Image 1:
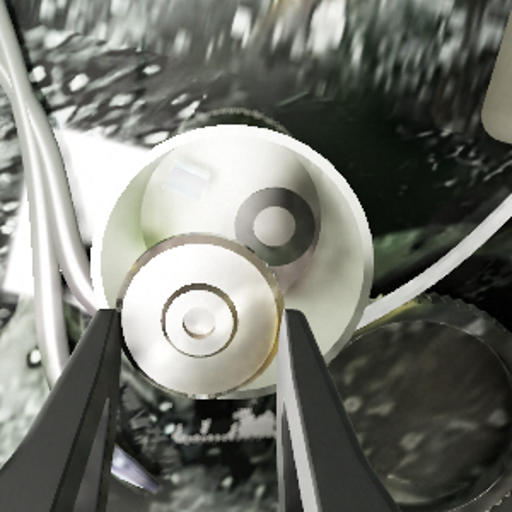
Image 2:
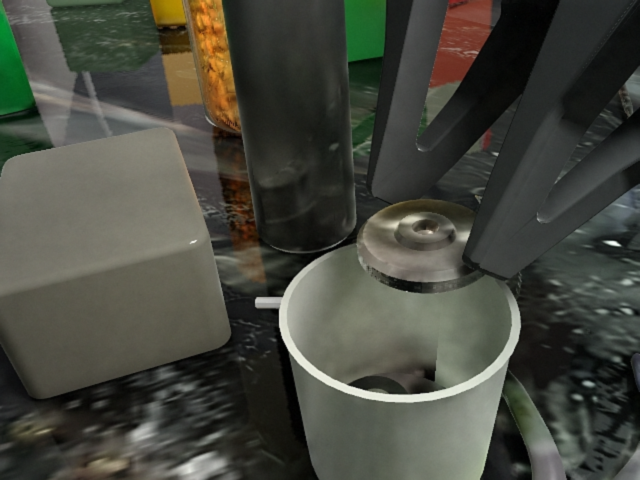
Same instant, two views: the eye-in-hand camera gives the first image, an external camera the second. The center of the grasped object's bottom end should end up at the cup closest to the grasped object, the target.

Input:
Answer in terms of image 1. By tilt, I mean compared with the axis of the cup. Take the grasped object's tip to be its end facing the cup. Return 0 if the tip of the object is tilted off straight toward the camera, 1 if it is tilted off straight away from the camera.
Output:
1
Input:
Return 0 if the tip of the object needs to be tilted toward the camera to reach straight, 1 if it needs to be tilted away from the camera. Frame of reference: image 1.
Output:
0
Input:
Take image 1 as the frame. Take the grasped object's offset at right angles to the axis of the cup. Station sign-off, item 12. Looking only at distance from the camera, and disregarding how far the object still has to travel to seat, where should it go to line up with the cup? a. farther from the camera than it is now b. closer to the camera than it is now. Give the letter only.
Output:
b
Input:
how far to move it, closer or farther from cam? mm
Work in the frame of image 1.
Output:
closer, 4.1 mm
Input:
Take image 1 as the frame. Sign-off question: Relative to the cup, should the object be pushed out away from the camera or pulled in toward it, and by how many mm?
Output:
In toward the camera, 4.1 mm
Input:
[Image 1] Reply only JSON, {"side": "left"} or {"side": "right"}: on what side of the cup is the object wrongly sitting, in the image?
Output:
{"side": "left"}
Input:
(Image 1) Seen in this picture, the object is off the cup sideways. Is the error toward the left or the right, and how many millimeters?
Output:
Toward the left, 5.4 mm
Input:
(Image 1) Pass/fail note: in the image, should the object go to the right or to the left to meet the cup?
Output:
To the right
